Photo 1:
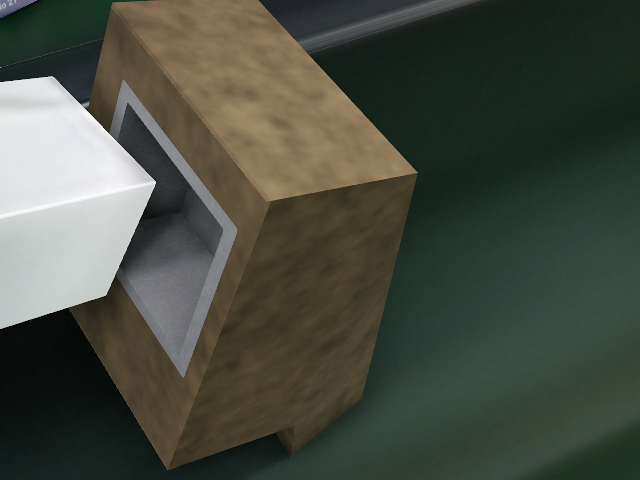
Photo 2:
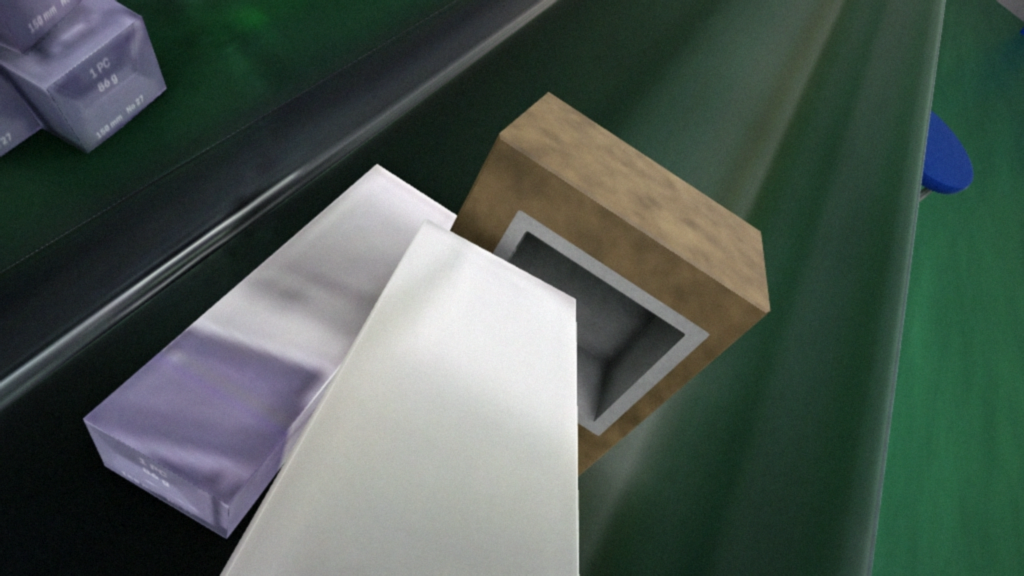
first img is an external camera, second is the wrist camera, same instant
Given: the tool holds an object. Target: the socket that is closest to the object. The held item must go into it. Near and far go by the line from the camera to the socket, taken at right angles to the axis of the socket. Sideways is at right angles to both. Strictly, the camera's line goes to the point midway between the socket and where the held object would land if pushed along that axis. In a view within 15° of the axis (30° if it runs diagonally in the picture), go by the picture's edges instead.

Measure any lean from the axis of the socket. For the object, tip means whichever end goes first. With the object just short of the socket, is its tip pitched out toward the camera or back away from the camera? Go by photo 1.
Back away from the camera

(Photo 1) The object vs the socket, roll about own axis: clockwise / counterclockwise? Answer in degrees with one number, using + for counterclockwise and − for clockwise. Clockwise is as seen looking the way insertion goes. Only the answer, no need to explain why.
-1

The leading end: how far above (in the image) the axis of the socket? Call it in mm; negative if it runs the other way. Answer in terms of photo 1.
16

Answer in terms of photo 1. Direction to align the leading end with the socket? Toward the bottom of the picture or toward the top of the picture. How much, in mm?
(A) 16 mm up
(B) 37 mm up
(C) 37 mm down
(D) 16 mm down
D

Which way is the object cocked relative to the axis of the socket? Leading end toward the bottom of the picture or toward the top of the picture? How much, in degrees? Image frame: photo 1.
3° up

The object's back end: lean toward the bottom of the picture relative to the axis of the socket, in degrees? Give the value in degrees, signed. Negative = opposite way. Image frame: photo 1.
3

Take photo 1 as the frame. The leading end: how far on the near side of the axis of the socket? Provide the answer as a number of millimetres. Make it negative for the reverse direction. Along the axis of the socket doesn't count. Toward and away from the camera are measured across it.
-24

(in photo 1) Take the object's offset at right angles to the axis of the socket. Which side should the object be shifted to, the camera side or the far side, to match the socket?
The camera side, 24 mm.

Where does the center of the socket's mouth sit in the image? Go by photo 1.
(153, 229)

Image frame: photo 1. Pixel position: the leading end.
(79, 187)

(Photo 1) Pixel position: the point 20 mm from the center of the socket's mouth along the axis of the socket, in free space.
(88, 242)

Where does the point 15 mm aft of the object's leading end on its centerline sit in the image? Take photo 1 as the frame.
(37, 195)

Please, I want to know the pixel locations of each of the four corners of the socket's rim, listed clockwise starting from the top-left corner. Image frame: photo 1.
(127, 101), (223, 229), (178, 356), (94, 229)

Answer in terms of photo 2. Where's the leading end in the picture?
(468, 314)

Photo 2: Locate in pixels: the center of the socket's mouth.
(563, 335)

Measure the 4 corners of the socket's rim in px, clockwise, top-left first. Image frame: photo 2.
(526, 230), (686, 334), (593, 422), (459, 335)

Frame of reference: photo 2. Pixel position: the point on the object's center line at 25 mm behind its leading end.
(452, 367)

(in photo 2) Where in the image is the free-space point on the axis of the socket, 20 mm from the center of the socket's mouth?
(545, 377)

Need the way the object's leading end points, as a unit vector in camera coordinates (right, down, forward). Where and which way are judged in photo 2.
[0.10, -0.52, 0.85]

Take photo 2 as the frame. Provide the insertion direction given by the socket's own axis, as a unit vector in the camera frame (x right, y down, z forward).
[0.32, -0.52, 0.80]

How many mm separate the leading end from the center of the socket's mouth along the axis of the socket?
8 mm

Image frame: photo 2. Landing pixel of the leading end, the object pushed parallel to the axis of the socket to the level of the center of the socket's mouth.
(478, 299)

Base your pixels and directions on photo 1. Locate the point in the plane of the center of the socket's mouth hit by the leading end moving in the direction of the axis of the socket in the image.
(104, 182)
